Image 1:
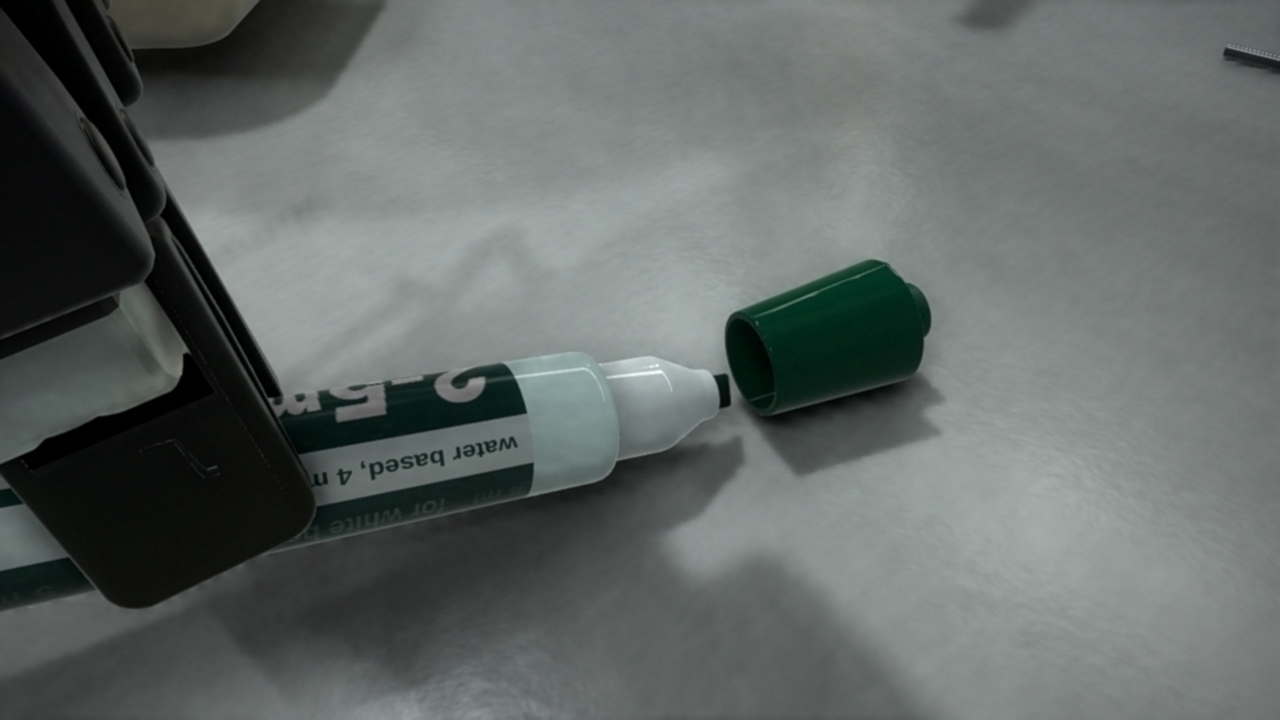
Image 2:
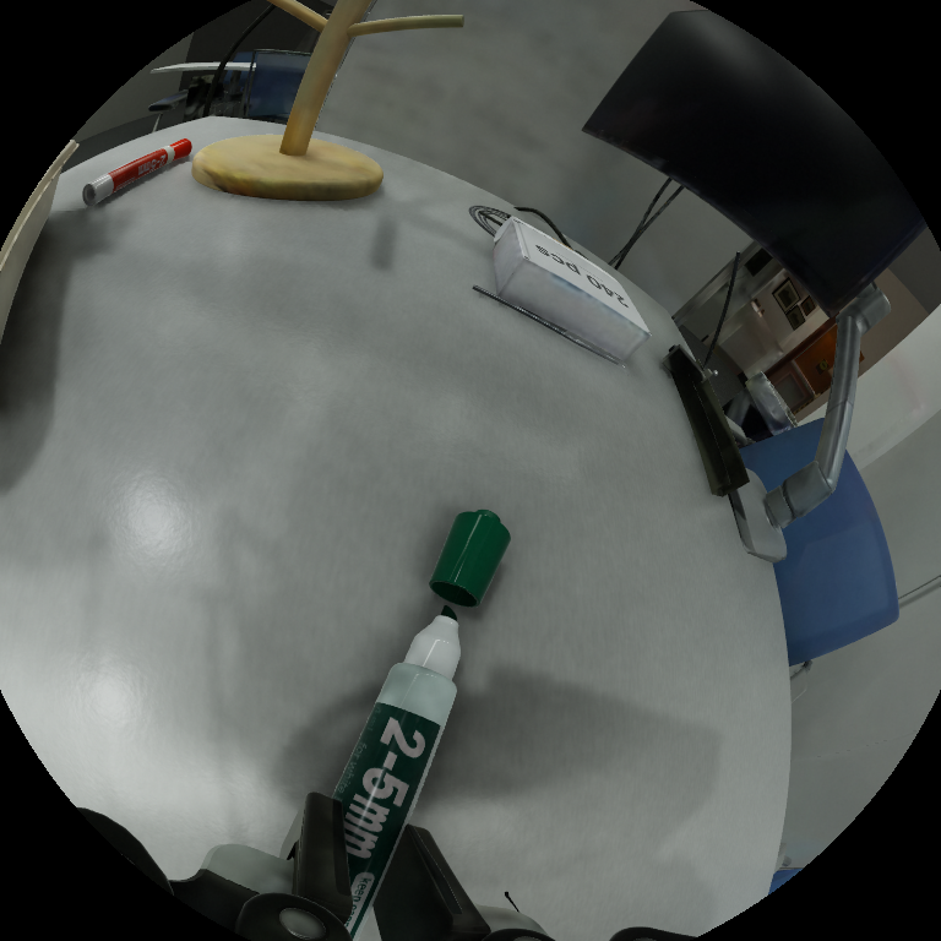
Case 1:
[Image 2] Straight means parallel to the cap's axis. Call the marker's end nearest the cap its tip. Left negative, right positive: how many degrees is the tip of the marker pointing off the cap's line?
-3°
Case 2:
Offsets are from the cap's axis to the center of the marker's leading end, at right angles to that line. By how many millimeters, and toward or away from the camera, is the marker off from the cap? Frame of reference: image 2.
2.6 mm away from the camera.
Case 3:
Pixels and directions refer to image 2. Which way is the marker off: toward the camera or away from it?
Away from the camera, 2.6 mm.
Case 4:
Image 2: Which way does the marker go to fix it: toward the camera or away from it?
Toward the camera, 2.6 mm.
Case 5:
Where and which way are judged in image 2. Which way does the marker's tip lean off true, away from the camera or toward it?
Away
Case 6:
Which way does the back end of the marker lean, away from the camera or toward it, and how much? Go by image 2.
Toward the camera, 9 degrees.
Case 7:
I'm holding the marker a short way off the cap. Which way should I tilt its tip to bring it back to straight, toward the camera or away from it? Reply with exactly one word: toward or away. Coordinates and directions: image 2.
toward
